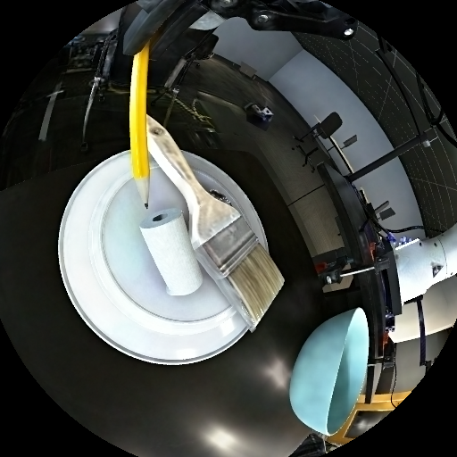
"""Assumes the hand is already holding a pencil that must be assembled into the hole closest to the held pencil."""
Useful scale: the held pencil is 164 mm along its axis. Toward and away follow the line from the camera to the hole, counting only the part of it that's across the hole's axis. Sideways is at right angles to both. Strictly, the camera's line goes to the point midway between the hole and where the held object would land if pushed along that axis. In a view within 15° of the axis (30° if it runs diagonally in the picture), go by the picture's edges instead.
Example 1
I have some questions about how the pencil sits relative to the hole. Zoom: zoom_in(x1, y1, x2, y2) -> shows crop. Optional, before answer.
zoom_in(60, 130, 190, 260)
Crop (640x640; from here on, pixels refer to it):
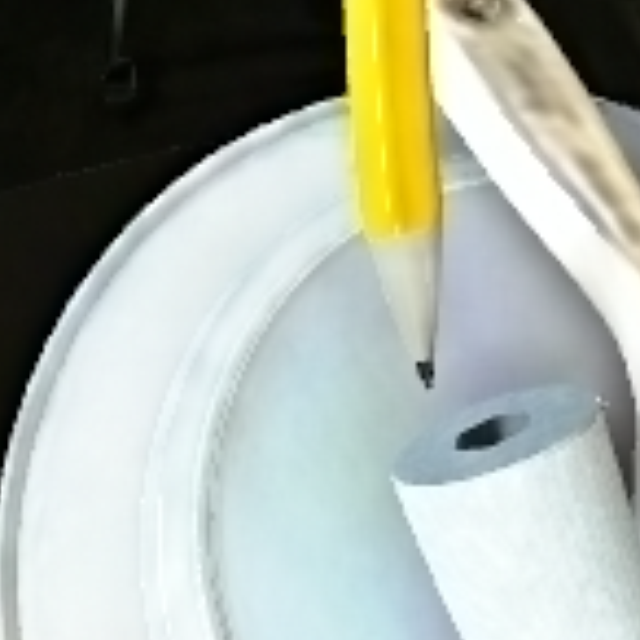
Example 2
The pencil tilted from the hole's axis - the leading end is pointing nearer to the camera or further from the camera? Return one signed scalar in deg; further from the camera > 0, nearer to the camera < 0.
-5
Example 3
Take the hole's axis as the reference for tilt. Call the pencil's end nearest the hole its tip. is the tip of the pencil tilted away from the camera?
no
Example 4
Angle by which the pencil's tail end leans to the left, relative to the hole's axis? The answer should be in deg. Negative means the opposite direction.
-9
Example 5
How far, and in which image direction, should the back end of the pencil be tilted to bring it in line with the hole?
9° to the left
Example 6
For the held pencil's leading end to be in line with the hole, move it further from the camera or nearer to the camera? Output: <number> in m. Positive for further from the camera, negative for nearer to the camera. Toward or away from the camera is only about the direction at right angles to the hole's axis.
0.005
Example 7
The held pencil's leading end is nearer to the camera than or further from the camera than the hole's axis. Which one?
Nearer
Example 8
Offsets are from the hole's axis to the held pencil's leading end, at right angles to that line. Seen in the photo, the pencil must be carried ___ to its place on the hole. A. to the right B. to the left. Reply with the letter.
A
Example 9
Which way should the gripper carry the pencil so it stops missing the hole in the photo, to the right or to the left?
It should carry it to the right.
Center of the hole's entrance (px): (492,430)
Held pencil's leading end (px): (429,389)
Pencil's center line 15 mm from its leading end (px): (403,216)
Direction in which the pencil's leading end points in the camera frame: [0.07, 0.94, 0.34]
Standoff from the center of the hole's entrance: 0.007 m
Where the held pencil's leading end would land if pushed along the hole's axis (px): (455,463)
